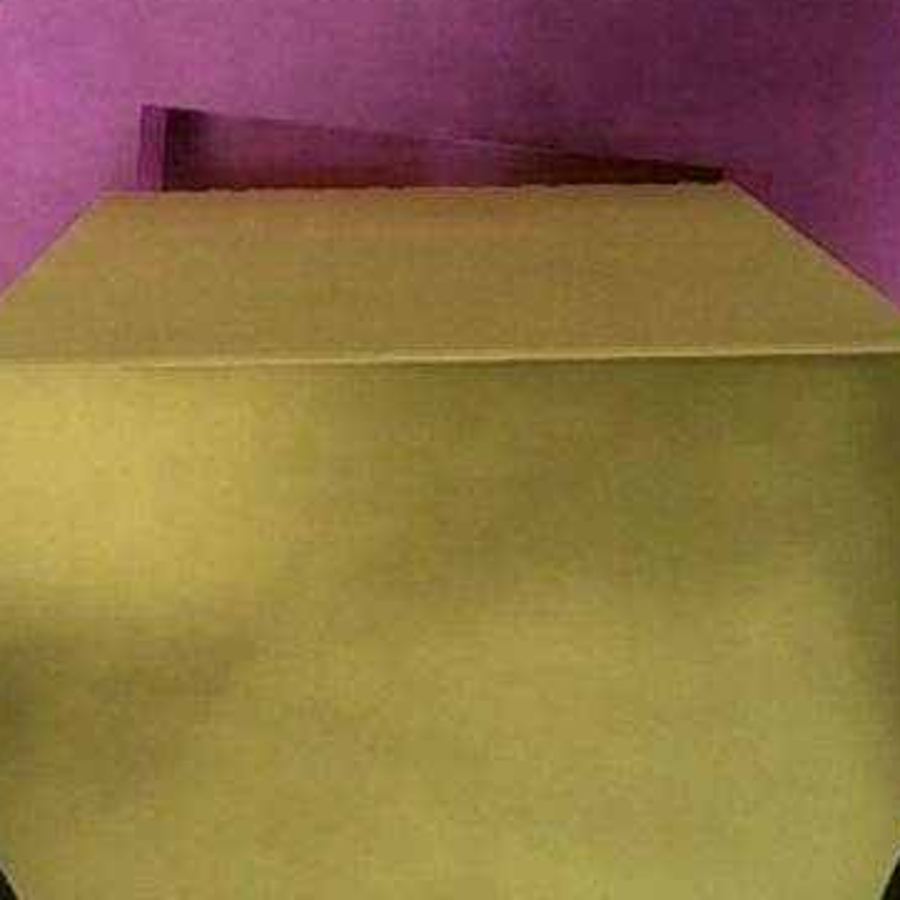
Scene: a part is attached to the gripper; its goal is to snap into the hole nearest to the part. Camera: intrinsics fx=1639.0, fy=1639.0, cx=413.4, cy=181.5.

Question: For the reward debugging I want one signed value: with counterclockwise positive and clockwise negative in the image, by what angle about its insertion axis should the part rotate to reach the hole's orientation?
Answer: -7.4°
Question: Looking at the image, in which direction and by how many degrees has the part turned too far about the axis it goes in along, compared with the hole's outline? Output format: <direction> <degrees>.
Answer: counterclockwise 7.4
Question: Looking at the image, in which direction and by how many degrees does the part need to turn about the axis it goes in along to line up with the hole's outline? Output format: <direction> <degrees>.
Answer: clockwise 7.4
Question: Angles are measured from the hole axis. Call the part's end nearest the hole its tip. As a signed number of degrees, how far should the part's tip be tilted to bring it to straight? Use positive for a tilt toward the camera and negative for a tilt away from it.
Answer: +10.8°
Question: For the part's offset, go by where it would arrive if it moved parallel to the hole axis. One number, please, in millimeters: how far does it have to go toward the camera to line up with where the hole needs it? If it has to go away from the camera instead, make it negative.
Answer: +3.9 mm
